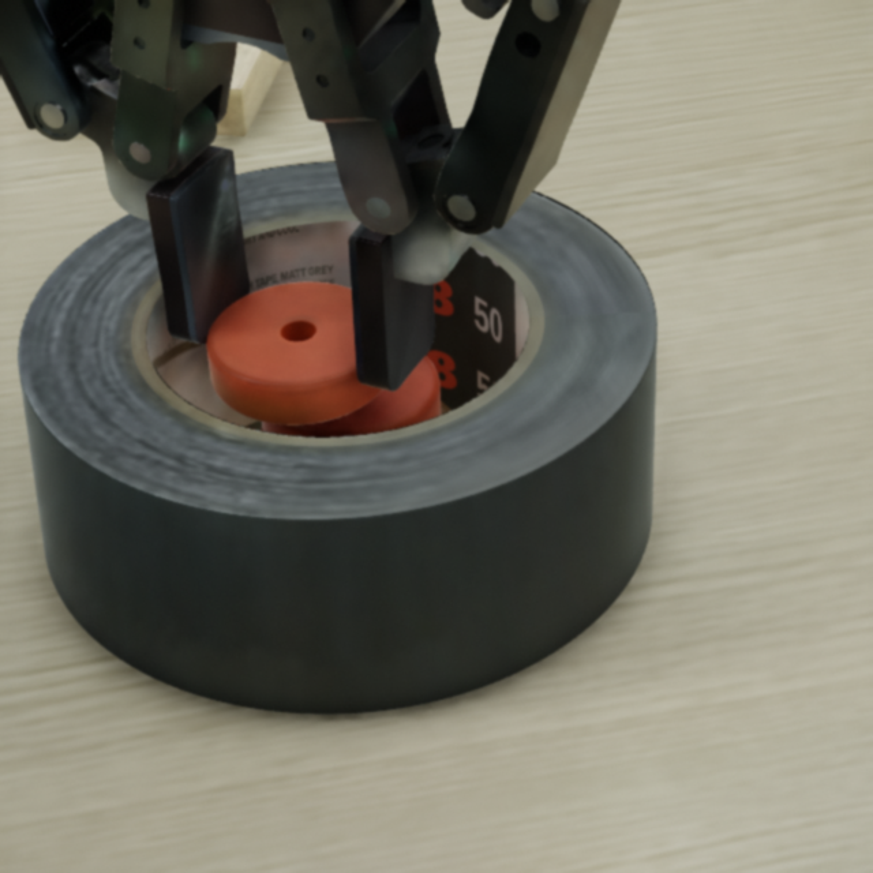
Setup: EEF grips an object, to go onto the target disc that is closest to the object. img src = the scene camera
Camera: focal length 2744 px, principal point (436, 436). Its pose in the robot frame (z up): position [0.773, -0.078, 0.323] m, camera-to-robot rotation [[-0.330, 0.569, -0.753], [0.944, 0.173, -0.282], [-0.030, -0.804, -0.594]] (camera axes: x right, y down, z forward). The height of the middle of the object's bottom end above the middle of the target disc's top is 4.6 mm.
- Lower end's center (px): (302, 372)
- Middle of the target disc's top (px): (349, 380)
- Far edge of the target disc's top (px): (345, 329)
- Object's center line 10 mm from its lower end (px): (298, 332)
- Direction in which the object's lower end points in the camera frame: [0.06, 0.79, 0.61]
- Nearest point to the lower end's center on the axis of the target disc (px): (348, 362)
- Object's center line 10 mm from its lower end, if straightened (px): (299, 331)
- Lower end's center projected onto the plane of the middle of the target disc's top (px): (304, 391)
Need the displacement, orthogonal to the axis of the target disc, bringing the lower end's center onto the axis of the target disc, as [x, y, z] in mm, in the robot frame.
[-6.1, 7.5, 0.0]
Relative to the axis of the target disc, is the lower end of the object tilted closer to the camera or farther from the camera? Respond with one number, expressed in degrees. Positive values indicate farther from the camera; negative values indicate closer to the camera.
1.2
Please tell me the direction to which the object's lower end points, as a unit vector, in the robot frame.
[-0.03, 0.02, -1.00]
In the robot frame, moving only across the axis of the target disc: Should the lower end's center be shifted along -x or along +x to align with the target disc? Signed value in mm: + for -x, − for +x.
6.1
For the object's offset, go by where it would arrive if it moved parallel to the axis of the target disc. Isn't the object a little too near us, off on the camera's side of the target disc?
Yes
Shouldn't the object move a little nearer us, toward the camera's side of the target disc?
No
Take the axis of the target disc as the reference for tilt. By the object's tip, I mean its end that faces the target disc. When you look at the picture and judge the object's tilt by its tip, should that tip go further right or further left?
The tip should go further left.
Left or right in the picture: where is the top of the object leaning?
Left
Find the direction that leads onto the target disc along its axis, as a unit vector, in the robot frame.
[0.00, 0.00, -1.00]
